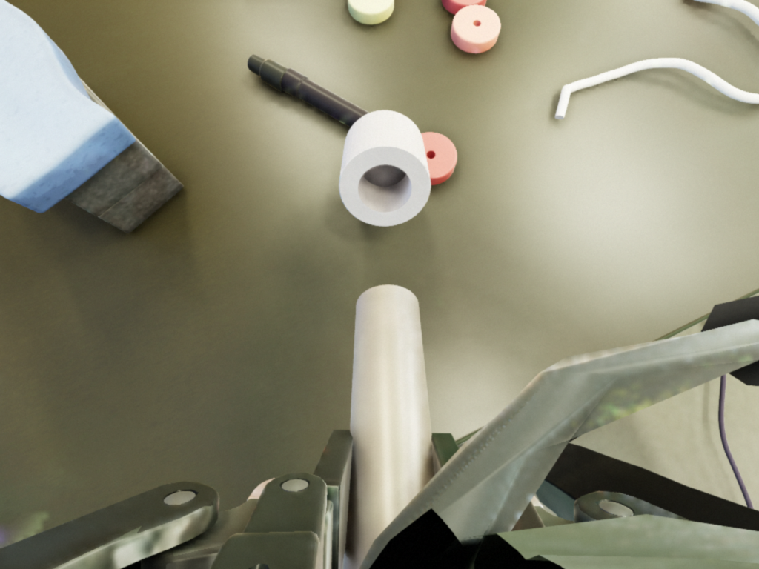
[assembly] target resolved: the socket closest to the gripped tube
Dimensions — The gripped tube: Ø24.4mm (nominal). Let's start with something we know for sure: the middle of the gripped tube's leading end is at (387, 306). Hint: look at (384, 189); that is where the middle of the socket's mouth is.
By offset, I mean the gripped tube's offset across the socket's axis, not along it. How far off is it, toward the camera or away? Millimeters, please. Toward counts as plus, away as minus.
-8.9 mm

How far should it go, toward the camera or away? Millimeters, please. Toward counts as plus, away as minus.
+8.9 mm

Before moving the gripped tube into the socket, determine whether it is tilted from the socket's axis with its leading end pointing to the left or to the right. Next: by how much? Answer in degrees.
0°
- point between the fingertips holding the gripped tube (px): (391, 466)
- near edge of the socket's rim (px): (384, 164)
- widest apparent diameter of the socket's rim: 54 px
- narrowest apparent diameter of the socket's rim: 47 px
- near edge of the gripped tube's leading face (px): (386, 284)
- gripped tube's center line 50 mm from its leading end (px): (390, 432)
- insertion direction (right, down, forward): [0.00, -0.71, 0.71]
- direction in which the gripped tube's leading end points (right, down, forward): [0.00, -0.72, 0.69]
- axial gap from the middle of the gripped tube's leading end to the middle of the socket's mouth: 7.10 cm
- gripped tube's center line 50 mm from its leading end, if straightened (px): (390, 431)
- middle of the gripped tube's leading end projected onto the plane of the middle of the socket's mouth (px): (385, 204)
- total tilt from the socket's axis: 1°
